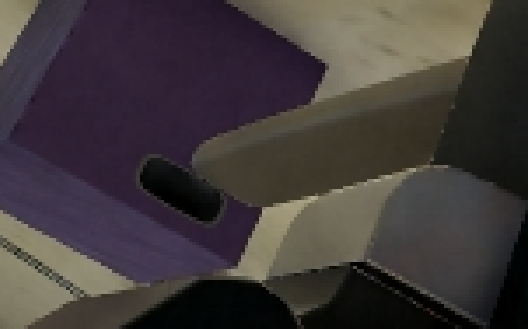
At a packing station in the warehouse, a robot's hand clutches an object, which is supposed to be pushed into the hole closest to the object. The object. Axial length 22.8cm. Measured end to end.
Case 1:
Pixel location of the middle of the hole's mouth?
[181, 190]

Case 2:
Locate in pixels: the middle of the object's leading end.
[226, 177]

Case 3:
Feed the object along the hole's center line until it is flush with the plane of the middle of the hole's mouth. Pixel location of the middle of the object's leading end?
[152, 198]

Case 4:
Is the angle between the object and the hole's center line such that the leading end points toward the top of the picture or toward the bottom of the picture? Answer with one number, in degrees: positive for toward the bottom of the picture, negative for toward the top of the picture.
0

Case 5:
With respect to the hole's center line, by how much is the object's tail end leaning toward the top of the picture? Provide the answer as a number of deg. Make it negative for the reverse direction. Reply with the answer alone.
0

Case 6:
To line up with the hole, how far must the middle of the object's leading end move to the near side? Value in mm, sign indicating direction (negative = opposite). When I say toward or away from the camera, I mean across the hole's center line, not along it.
-6

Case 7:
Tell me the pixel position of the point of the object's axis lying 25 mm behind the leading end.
[300, 154]
